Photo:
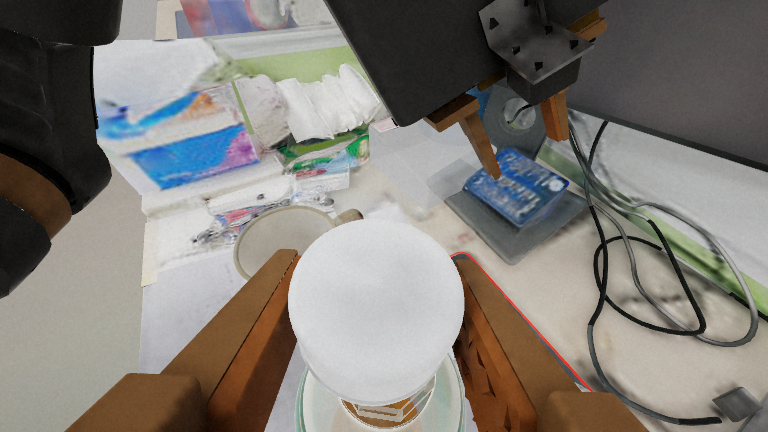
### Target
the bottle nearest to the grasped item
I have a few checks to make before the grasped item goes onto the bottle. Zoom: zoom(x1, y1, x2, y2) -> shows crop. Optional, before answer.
zoom(290, 202, 520, 432)
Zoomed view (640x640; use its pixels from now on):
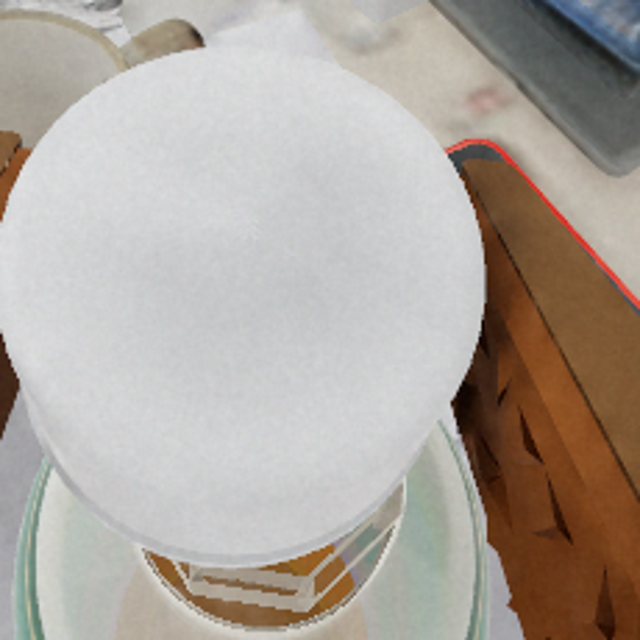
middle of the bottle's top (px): (268, 428)
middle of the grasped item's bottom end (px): (234, 325)
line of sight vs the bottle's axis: 16°
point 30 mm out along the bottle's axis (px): (288, 269)
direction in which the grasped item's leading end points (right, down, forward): [-0.07, 0.65, 0.75]
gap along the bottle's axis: 16 mm
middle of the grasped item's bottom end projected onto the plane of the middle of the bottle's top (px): (233, 397)
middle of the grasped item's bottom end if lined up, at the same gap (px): (276, 361)
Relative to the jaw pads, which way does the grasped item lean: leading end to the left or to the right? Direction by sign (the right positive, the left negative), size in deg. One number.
0
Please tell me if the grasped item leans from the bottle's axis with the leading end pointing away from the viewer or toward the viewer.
away
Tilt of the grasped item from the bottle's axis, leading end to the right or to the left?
left
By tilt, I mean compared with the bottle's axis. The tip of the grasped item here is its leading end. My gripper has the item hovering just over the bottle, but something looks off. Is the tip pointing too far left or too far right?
Too far left.
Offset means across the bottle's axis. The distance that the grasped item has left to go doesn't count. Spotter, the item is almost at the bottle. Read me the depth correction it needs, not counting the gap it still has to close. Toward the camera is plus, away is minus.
+2 mm
